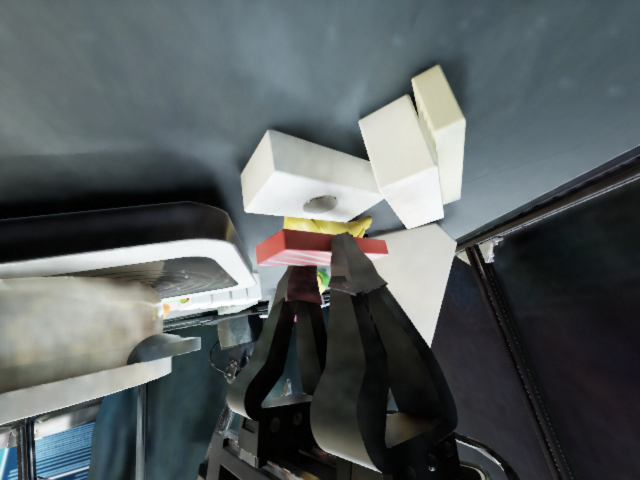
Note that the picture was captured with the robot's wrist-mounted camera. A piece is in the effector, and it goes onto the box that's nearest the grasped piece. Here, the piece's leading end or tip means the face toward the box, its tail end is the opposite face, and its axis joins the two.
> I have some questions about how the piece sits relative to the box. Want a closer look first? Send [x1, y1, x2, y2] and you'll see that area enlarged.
[190, 120, 410, 340]
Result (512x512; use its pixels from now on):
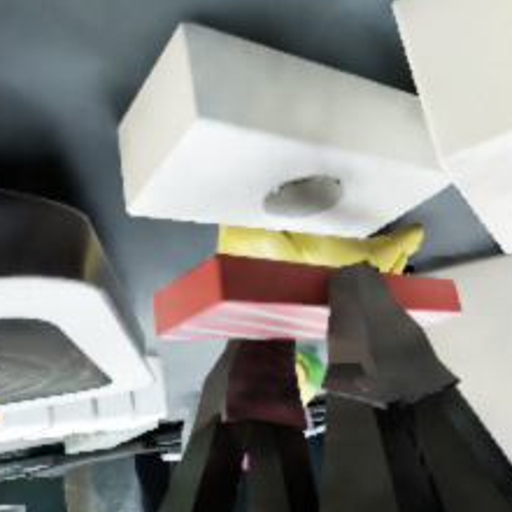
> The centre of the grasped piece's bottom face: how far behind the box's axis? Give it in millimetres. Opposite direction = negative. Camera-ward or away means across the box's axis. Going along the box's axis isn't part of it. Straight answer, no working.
9.8
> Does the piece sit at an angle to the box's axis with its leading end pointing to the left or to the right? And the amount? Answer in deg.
Right, 1 degree
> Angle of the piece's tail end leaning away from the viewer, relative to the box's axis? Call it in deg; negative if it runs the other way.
1
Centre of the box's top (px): [305, 200]
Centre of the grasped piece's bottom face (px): [322, 286]
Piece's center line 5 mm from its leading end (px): [326, 306]
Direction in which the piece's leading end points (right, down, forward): [-0.17, -0.94, 0.28]
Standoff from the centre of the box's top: 17.7 mm
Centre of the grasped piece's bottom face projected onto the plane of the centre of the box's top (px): [307, 217]
